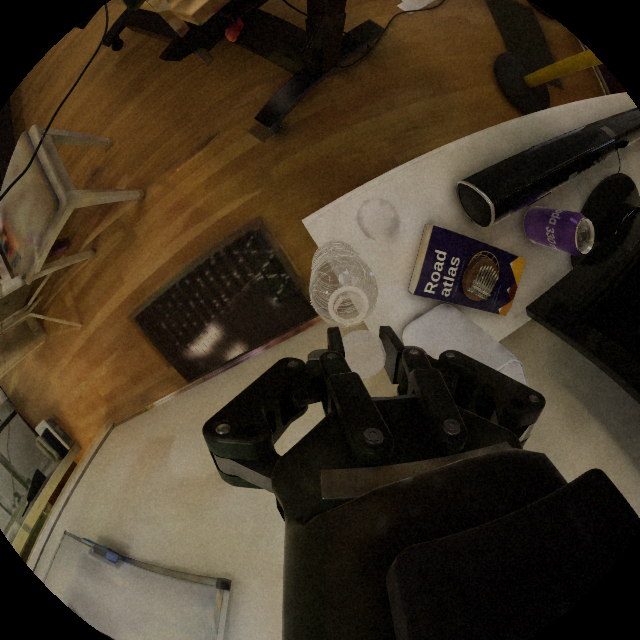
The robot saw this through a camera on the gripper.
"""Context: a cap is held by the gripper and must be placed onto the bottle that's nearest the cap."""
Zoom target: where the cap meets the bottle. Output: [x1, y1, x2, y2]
[320, 290, 430, 400]
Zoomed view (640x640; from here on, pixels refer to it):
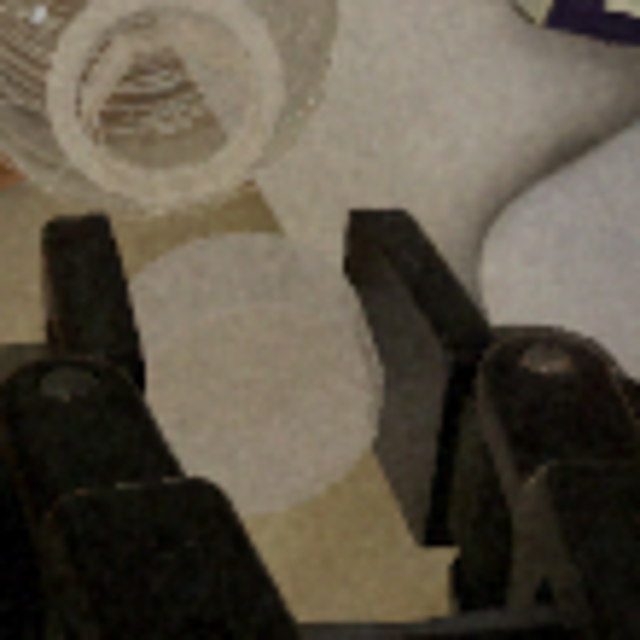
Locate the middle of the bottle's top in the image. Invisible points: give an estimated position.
[176, 129]
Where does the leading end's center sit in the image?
[232, 342]
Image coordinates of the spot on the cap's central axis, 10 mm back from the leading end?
[246, 399]
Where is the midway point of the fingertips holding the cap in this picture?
[224, 297]
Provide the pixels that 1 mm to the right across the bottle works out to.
7.9
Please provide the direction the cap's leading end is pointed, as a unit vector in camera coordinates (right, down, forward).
[-0.02, -0.50, 0.87]
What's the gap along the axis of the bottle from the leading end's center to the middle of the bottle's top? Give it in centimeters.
3.4 cm
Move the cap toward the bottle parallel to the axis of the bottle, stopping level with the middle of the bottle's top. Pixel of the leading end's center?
[195, 209]
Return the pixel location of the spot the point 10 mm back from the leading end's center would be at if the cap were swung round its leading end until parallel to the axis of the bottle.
[246, 391]
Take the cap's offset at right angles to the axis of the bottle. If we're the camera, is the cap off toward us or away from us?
away from us
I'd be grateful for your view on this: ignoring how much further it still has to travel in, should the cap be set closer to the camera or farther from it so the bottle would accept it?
closer
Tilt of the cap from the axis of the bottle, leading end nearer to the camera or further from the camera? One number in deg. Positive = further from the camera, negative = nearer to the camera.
-6
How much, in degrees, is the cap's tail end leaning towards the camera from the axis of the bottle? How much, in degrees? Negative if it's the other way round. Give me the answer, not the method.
-6
